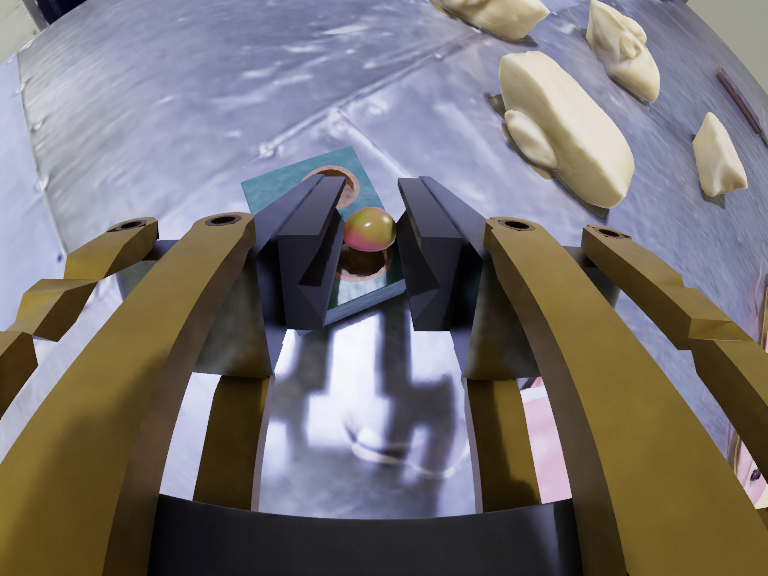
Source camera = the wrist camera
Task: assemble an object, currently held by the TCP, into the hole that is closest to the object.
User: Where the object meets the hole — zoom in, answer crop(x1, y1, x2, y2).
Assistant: crop(300, 190, 420, 310)
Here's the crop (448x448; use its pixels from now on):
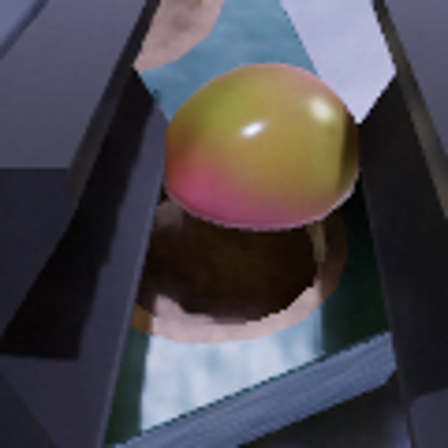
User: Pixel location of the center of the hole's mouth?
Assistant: (221, 247)
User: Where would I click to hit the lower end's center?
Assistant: (254, 163)
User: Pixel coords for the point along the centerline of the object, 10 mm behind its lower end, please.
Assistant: (283, 114)
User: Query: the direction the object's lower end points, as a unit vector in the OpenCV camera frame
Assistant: [-0.30, 0.32, 0.90]
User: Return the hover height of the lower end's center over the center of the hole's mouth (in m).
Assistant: 0.0110 m
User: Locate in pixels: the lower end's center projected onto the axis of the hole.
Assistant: (231, 207)
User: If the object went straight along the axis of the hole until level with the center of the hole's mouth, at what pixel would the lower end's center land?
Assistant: (243, 205)
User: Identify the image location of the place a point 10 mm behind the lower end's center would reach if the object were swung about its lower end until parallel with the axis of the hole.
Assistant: (266, 118)
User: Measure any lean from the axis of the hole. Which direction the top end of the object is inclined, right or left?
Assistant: It is inclined to the right.
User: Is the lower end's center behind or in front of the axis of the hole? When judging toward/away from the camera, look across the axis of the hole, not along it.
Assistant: Behind
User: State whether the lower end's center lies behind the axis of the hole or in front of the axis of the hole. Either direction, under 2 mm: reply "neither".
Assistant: Behind
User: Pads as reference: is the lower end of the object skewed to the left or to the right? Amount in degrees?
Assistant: Left, 15.1 deg
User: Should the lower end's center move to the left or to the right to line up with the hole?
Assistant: Left
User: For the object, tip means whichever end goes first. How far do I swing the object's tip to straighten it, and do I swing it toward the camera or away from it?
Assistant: 5.4°, away from the camera
